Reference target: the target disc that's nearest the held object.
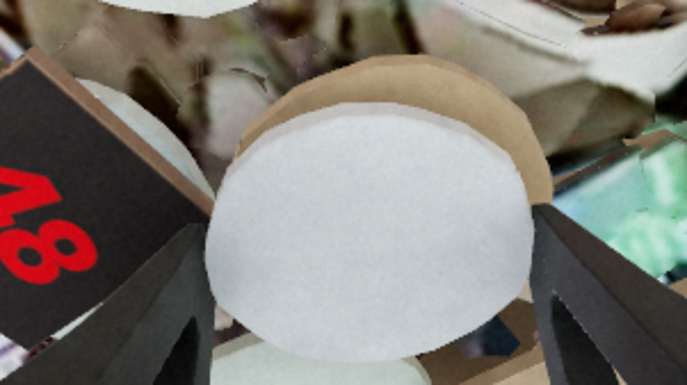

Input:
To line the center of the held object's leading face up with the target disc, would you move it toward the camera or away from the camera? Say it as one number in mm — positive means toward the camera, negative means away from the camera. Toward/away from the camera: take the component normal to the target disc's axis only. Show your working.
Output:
Leading end at (370, 242), target disc at (386, 213)
Gap along the axis ≈ 6.3 mm
Pushed straight on, it lands at (367, 218)
Its miss has a component of 2.2 px away from the camera
Scale that way ≈ 4.43 px/mm
Offset = 2.2 / 4.43 = 0.5 mm
Final answer: 0.5

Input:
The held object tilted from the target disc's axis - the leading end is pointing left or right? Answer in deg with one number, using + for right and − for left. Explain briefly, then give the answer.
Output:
Leading end at (370, 242)
10 mm back along its center line: (374, 285)
If it were straight, that would be at (374, 285)
The difference has a component of 0.5 px right
At about 6.42 px/mm, that's 0.5 / 6.42 = 0.1 mm
Its rear end leans asin(0.1 / 10) = 1° that way, so its leading end points left
Final answer: -1

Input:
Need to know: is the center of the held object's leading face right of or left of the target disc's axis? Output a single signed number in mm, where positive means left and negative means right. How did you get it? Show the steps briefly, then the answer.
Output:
Leading end at (370, 242), target disc at (386, 213)
Gap along the axis ≈ 6.3 mm
Pushed straight on, it lands at (367, 218)
Its miss has a component of 18.9 px left
Scale that way ≈ 5.7 px/mm
Offset = 18.9 / 5.7 = 3.3 mm
Final answer: 3.3

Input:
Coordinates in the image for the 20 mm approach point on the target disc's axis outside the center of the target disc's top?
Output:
(397, 298)

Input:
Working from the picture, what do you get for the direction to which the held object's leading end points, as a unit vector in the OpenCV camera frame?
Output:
[-0.05, -0.52, 0.85]
